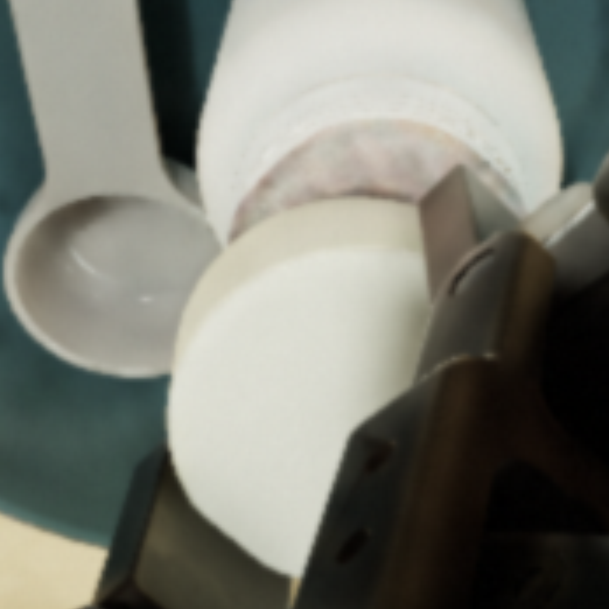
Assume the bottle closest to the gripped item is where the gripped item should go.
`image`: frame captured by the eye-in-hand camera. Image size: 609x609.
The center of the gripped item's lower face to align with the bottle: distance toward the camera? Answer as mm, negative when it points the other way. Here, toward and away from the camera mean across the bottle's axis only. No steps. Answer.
12
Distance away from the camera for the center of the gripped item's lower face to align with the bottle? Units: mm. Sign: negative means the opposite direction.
-12
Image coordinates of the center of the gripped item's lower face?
[354, 364]
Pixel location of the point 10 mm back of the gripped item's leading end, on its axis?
[357, 400]
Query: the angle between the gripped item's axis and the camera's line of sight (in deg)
25 degrees
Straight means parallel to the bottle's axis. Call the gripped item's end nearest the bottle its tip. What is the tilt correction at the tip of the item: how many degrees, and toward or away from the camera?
7° toward the camera
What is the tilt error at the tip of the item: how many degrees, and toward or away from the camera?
7° away from the camera
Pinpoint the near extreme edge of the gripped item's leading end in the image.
[352, 196]
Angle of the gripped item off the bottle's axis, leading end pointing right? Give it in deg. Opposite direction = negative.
-3
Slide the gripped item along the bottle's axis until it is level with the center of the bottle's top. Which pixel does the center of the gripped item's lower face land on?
[354, 348]
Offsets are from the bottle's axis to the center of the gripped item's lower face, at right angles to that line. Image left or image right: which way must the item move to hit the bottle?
Image right
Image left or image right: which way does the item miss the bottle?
Image left
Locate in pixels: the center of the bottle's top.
[381, 262]
